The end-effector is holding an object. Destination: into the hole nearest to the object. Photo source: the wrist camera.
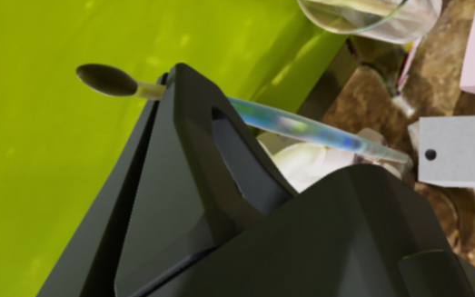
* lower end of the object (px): [405, 158]
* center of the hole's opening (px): [430, 154]
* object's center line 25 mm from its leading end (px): [384, 153]
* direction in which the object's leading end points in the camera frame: [0.44, 0.21, 0.87]
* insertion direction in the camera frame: [0.46, 0.22, 0.86]
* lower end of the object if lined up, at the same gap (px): [393, 141]
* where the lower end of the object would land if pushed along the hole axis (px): [441, 169]
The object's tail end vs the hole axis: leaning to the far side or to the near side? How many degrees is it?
near side, 1°
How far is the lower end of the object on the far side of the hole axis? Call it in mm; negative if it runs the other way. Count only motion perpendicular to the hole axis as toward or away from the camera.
-7.7
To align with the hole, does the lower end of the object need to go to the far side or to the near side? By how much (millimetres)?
far side, 7.7 mm
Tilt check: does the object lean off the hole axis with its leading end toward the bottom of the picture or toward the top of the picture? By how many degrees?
0°
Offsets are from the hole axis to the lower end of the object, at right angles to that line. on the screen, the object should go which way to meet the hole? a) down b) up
b
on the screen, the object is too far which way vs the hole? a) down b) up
a
